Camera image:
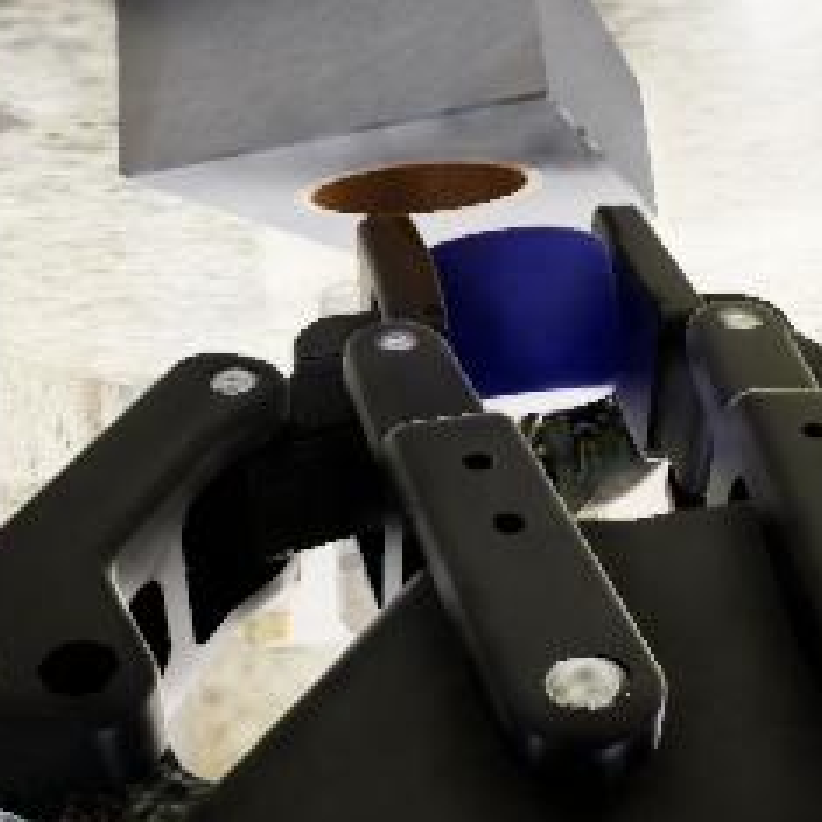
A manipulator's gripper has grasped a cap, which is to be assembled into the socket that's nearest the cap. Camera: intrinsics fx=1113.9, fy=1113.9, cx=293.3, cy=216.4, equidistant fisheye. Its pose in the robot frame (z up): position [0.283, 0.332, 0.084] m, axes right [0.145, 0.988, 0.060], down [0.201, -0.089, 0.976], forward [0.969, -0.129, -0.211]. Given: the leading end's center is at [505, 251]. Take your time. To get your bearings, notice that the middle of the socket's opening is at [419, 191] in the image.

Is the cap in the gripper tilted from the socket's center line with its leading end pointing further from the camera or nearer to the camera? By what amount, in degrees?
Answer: Further, 4 degrees
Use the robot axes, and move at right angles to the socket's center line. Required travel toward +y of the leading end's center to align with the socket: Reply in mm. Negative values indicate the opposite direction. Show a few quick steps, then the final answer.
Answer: Move to the right ≈ -12.0 mm, along [-0.02, 1.00, 0.00]
Move further from the camera ≈ 1.0 mm, along [1.00, 0.02, 0.00]
y: -12.0 × 1.0 + 1.0 × 0.02 = -12.0 mm
Answer: -12.0
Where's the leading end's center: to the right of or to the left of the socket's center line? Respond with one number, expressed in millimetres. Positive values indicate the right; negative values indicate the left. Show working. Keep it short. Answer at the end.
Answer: Leading end at [505, 251], socket at [419, 191]
Gap along the axis ≈ 10.4 mm
Pushed straight in, it lands at [498, 182]
Its miss has a component of 79.7 px to the right
Scale that way ≈ 6.65 px/mm
Offset = 79.7 / 6.65 = 12.0 mm
Answer: 12.0
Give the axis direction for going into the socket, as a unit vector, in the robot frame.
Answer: [0.00, 0.00, -1.00]
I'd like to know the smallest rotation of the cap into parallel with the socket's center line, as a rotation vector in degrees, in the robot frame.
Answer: [0, 4, 0]
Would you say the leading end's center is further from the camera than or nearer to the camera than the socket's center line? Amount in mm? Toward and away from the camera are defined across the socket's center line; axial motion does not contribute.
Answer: Can't tell exactly from this view: probably between 8.0 mm nearer and 2.0 mm further. A closer look or another angle would help.
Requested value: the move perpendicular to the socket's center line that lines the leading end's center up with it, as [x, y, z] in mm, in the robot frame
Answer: [1.2, -12.0, 0.0]
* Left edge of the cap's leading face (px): [404, 261]
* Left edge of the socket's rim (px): [311, 202]
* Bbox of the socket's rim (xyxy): [311, 163, 527, 215]
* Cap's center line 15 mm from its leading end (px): [515, 351]
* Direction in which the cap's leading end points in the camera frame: [-0.06, -0.96, 0.29]
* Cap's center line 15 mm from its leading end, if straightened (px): [514, 352]
